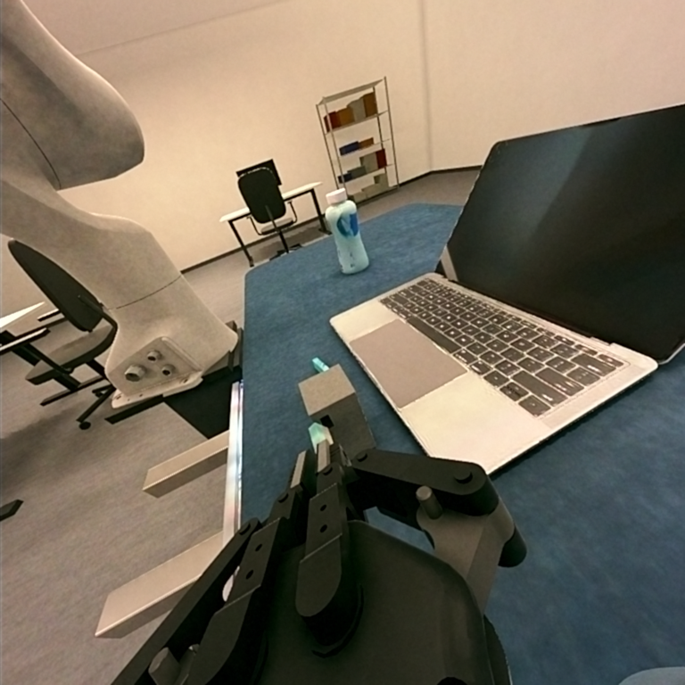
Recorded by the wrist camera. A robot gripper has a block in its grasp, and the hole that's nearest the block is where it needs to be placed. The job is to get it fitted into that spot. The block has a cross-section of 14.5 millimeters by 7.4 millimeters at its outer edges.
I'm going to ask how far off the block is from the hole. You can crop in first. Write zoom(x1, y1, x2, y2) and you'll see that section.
zoom(250, 370, 350, 470)
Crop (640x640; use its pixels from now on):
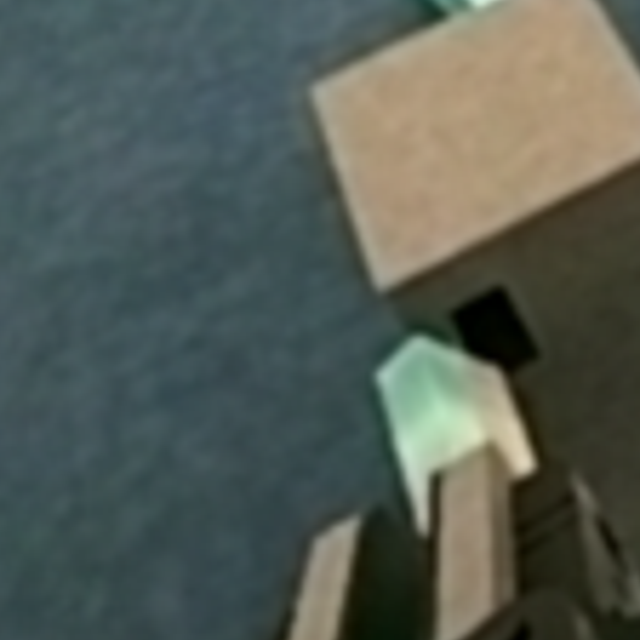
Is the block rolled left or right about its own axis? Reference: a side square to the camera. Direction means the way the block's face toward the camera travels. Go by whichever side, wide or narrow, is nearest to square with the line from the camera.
left
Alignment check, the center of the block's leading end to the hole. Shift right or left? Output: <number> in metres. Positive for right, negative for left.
+0.0072
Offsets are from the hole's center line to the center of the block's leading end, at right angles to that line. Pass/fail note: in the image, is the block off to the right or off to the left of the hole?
Off to the left
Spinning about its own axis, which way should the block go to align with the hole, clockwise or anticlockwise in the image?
It should go clockwise.
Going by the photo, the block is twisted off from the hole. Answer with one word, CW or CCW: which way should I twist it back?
CW
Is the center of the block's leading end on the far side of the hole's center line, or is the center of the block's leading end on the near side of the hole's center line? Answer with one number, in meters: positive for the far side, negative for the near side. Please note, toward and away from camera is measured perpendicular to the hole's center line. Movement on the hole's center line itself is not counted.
+0.0009
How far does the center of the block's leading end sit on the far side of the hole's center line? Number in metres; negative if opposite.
+0.0009
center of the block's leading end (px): [439, 371]
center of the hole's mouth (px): [490, 337]
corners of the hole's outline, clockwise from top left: [434, 318], [503, 282], [543, 356], [478, 391]
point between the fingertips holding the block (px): [456, 602]
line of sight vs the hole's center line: 51.8 degrees
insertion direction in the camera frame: [-0.36, -0.49, 0.79]
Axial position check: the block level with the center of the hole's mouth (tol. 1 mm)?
yes
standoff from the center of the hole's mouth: 0.0008 m
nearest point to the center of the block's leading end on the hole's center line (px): [492, 343]
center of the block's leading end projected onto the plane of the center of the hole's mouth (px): [437, 366]
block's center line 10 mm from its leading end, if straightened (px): [462, 438]
